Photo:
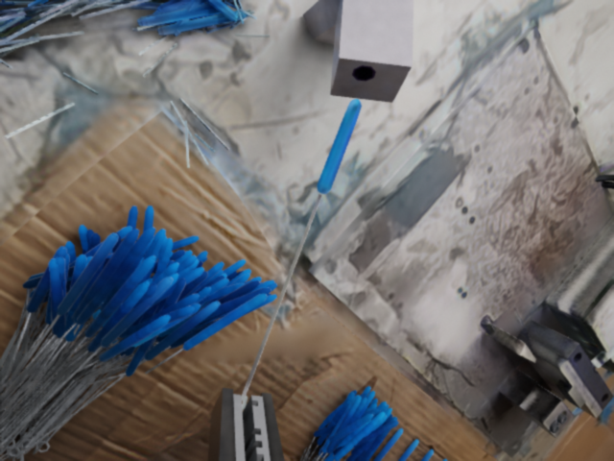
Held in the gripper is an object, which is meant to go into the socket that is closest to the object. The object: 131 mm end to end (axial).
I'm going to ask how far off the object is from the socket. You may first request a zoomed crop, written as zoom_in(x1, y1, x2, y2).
zoom_in(310, 40, 420, 150)
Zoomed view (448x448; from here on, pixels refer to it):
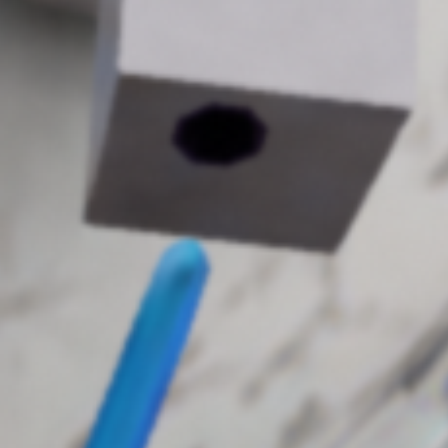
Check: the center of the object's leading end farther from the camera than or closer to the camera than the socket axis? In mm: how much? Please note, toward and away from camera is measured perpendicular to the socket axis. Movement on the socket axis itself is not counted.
Farther, 2 mm
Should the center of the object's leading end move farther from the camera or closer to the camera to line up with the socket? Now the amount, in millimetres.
Closer, 2 mm
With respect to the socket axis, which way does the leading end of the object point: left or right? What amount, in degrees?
Right, 16 degrees
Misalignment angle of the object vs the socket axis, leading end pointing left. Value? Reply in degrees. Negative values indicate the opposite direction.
-16
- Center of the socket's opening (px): [219, 136]
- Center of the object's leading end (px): [192, 247]
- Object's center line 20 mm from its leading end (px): [129, 412]
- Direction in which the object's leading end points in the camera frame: [0.35, -0.91, 0.22]
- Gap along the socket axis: 12 mm
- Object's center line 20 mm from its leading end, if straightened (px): [182, 423]
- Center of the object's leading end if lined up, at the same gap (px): [214, 238]
